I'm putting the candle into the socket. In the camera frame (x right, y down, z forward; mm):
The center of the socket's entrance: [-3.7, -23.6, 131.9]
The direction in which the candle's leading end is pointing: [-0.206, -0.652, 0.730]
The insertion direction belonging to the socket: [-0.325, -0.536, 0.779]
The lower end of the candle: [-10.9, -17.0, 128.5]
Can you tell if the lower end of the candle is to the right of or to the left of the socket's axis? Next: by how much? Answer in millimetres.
9.0 mm left

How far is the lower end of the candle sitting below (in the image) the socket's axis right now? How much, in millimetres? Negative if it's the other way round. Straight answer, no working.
3.5

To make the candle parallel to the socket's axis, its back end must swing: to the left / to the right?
Right

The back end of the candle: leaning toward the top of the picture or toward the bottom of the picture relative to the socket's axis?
Down
